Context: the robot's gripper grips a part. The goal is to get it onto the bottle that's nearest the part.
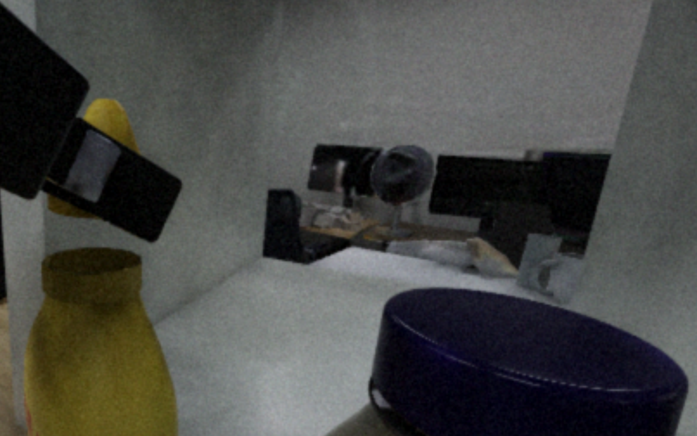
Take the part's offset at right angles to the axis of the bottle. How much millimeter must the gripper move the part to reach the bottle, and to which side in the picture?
5 mm to the left

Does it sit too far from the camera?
Yes.

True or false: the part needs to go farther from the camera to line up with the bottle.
False

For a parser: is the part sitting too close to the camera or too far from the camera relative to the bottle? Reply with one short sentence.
It is too far from the camera.
